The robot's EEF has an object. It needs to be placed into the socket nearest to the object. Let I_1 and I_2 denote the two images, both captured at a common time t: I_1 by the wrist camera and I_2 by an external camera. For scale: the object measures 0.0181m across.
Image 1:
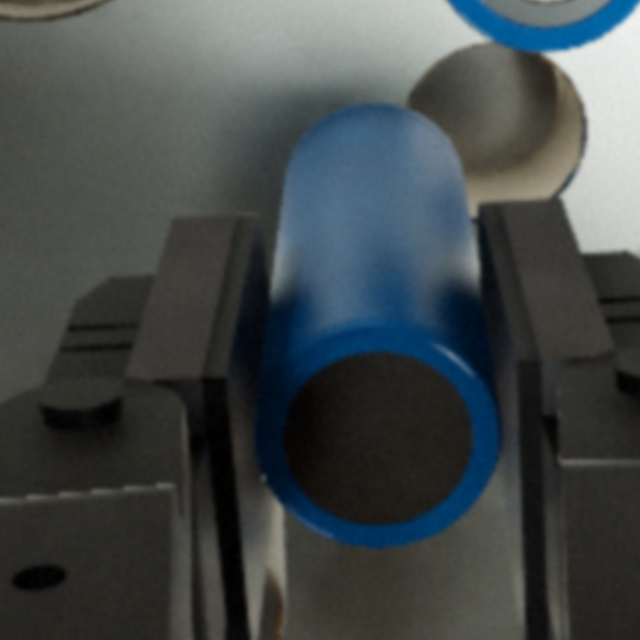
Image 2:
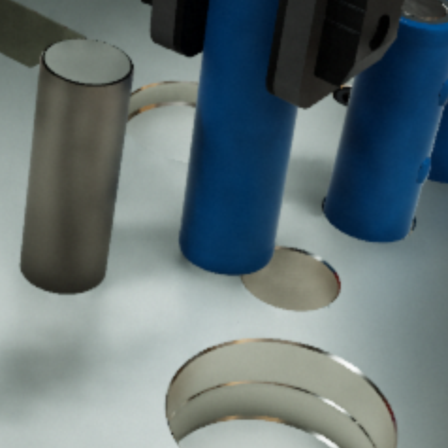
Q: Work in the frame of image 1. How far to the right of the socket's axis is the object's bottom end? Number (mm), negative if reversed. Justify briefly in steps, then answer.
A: Leading end at (375, 186), socket at (494, 134)
Gap along the axis ≈ 2.0 mm
Pushed straight in, it lands at (374, 180)
Its miss has a component of 128.2 px left
Scale that way ≈ 9.75 px/mm
Offset = 128.2 / 9.75 = 13.1 mm
Final answer: -13.1

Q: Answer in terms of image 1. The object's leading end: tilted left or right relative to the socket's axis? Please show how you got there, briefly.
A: Leading end at (375, 186)
50 mm back along its center line: (377, 370)
If it were straight, that would be at (414, 380)
The difference has a component of 32.6 px left
At about 12.66 px/mm, that's 32.6 / 12.66 = 2.6 mm
Its rear end leans asin(2.6 / 50) = 3° that way, so its leading end points right
Final answer: right

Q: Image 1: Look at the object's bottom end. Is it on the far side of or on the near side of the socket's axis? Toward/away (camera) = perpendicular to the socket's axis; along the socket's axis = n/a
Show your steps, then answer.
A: Image 1: leading end at (375, 186), socket at (494, 134)
Image 2: leading end at (225, 249), socket at (290, 278)
Let g be the gap along the axis, d the offset away from image 1's camera, and s the offset to the right in image 1
s ≈ -13.1 mm
In image 1 it looks 0.3 mm out along the axis: 0.3 g + 0.95 d + 0.1 s = 0.3
In image 2 it looks 2.5 mm out along the axis: 0.8 g - 0.59 d - 0.12 s = 2.5
Solving: g = 2.0 mm, d = 1.1 mm
Final answer: far side

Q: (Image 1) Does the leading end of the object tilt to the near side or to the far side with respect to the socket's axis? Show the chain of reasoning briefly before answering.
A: If it were straight, the object would be seen about 18° from end-on
It's seen about 17° from end-on
Its rear end leans 18 - 17 = 1° to the near side, so its leading end points to the far side
Final answer: far side

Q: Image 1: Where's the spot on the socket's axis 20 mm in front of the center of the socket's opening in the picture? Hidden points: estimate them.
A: (518, 195)

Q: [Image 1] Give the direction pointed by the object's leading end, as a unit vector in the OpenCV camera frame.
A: [-0.09, -0.37, 0.92]

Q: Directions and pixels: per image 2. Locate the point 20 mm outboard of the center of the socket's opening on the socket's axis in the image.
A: (310, 192)

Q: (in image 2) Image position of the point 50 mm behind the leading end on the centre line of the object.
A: (261, 9)

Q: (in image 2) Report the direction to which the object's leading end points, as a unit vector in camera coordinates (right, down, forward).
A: [-0.14, 0.84, 0.53]

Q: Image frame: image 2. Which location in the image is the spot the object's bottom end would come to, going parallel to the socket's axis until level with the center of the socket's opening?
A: (224, 257)

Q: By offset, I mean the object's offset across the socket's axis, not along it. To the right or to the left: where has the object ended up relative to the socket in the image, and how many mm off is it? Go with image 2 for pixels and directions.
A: To the left, 13.0 mm

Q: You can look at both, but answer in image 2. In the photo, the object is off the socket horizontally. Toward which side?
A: The left side

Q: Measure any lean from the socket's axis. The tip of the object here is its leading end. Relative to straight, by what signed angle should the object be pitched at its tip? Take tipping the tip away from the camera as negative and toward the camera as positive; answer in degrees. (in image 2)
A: -3°

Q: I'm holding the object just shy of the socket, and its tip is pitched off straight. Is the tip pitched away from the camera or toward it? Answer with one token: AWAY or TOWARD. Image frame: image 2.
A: TOWARD
